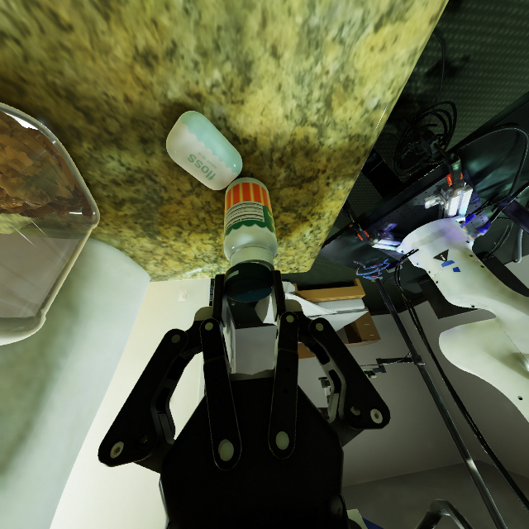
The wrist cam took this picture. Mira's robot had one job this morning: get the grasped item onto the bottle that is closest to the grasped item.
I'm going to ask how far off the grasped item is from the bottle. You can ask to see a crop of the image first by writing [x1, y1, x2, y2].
[190, 210, 290, 310]
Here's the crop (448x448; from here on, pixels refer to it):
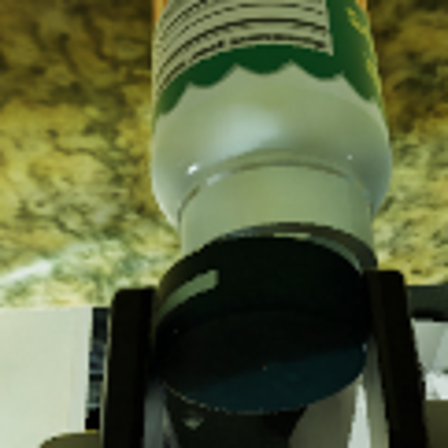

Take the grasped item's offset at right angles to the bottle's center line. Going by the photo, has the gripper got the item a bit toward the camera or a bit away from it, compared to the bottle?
A bit away from the camera, 2.2 mm.

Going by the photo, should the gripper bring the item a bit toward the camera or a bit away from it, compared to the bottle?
A bit toward the camera, 2.2 mm.

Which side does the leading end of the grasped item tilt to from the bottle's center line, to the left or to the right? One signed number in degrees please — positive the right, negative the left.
1

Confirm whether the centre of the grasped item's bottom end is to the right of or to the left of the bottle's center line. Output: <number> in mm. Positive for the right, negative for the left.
-4.1

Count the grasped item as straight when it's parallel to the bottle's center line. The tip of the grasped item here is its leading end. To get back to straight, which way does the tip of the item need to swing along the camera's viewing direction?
Toward the camera

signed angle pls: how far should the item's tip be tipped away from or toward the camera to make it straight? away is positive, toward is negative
-6°

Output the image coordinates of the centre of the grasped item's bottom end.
(261, 300)

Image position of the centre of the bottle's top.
(280, 278)

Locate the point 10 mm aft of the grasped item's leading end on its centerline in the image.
(263, 344)

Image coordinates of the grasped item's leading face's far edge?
(266, 354)

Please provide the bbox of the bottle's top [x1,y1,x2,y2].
[180, 222, 377, 324]

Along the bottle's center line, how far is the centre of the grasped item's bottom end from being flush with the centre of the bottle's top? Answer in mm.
3.2 mm

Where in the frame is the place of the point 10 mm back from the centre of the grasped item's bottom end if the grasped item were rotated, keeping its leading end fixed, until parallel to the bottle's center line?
(264, 346)

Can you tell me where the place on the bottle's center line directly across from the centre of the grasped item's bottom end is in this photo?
(282, 293)

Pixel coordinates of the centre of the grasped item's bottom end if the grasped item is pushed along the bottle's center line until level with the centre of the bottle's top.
(260, 286)
